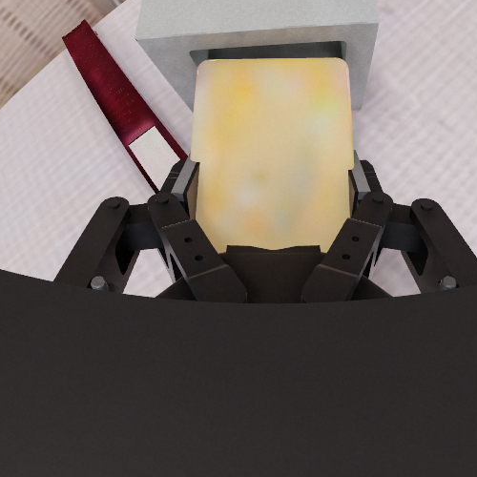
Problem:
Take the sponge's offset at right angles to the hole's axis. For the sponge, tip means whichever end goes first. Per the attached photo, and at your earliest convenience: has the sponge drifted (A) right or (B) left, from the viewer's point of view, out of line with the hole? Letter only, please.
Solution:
A
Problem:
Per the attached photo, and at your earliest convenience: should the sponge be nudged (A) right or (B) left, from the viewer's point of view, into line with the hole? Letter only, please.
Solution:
B
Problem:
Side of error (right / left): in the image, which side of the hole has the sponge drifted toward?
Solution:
Right
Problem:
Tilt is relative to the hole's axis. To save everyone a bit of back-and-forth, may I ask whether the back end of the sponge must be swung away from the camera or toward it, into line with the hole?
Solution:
Toward
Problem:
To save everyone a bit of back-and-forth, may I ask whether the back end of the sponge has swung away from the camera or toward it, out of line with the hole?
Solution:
Away
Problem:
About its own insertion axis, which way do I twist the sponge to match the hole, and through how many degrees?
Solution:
Counterclockwise, through 3 degrees.
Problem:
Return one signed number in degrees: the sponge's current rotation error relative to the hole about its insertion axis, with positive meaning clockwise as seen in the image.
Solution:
3
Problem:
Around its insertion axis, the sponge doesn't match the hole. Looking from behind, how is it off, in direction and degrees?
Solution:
Clockwise by 3°
